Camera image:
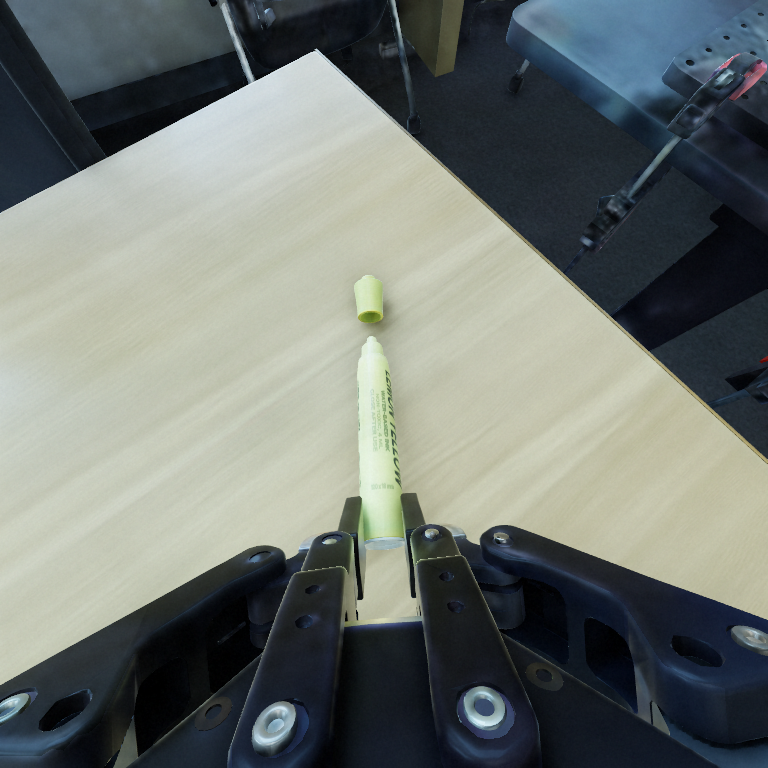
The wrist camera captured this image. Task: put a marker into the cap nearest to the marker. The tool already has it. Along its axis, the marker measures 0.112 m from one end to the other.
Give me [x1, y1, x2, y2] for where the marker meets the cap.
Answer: [320, 250, 440, 370]
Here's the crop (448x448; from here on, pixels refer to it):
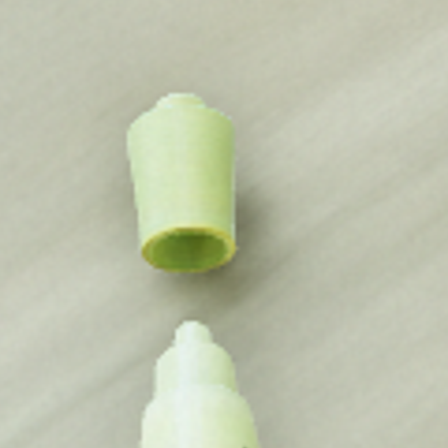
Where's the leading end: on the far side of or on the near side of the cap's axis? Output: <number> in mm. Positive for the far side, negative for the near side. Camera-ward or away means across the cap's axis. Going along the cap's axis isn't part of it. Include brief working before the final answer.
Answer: Leading end at [191, 324], cap at [188, 251]
Gap along the axis ≈ 17.4 mm
Pushed straight in, it lands at [185, 225]
Its miss has a component of 26.3 px to the near side
Scale that way ≈ 3.04 px/mm
Offset = 26.3 / 3.04 = 8.7 mm
Answer: -8.7
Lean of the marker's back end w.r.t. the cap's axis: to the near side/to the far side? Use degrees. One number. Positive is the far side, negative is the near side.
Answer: -19
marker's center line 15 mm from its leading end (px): [196, 397]
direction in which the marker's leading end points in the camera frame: [-0.07, -0.80, 0.59]
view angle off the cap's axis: 62°
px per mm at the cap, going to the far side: 2.9
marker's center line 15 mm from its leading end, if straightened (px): [197, 414]
